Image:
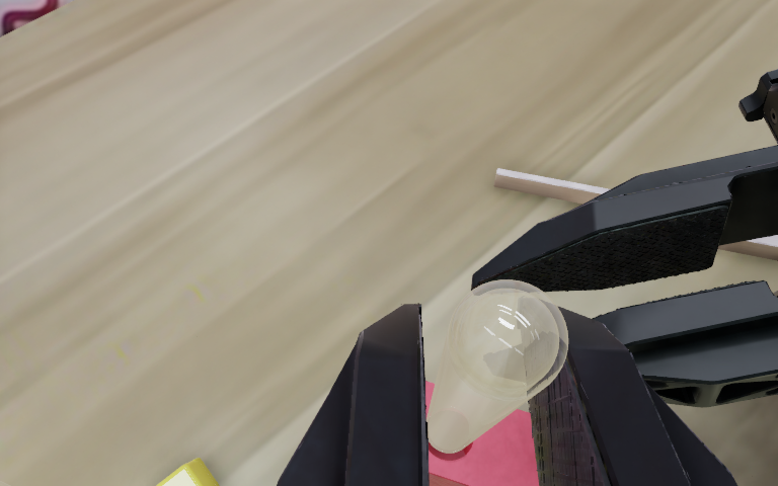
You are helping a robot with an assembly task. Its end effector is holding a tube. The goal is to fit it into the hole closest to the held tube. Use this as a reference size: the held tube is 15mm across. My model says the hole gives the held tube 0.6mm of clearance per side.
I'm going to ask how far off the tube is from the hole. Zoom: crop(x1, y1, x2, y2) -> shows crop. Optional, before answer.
crop(340, 296, 530, 486)
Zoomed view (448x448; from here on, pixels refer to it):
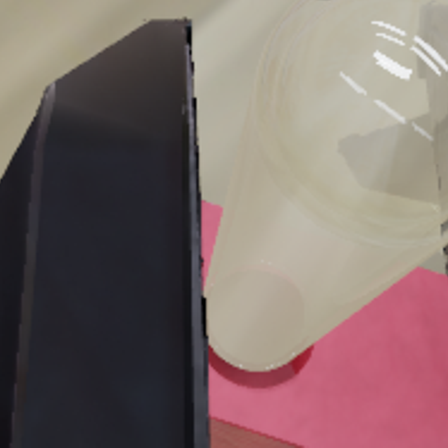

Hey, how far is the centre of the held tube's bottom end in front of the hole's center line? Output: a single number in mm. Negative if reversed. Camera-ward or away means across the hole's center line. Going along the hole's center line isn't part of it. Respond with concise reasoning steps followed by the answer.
Leading end at (256, 313), hole at (255, 327)
Gap along the axis ≈ 4.4 mm
Pushed straight in, it lands at (254, 323)
Its miss has a component of 4.2 px away from the viewer
Scale that way ≈ 7.2 px/mm
Offset = 4.2 / 7.2 = 0.6 mm
Final answer: -0.6

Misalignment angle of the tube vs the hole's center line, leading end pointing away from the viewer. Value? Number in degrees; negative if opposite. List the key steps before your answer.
Leading end at (256, 313)
50 mm back along its center line: (278, 278)
If it were straight, that would be at (287, 169)
The difference has a component of 103.1 px toward the viewer
At about 8.94 px/mm, that's 103.1 / 8.94 = 11.5 mm
Its back end leans asin(11.5 / 50) = 13° that way, so its leading end points away from the viewer
Final answer: 13
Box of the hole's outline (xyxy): [196, 270, 315, 388]
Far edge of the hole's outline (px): (268, 271)
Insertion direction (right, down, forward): [0.01, 0.54, 0.84]
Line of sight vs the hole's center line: 17 degrees
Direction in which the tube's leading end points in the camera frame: [0.04, 0.33, 0.94]
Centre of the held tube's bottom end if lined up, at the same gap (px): (258, 318)
